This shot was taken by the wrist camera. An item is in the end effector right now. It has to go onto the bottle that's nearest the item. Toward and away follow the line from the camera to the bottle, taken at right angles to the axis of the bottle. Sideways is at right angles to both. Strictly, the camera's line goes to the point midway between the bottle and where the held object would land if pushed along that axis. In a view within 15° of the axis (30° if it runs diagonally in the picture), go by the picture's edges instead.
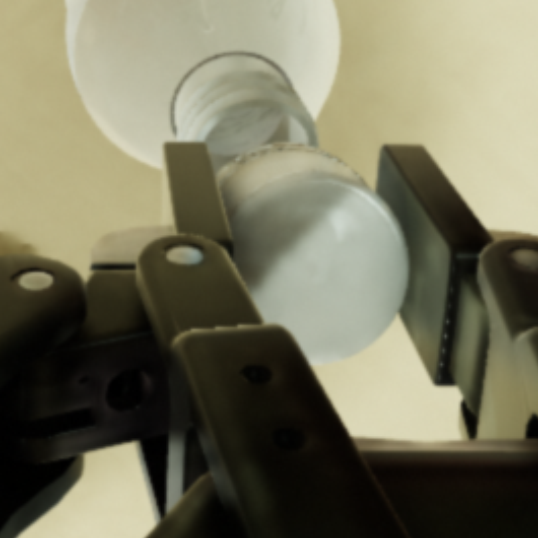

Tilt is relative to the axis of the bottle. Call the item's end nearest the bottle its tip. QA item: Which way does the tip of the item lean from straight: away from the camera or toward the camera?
The tip leans 20.5° away from the camera.

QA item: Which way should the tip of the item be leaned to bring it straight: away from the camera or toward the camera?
The tip should be leaned 20.5° toward the camera.

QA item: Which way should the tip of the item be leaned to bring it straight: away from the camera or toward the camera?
The tip should be leaned 20.5° toward the camera.

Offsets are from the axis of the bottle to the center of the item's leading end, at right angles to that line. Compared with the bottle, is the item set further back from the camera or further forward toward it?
Further back
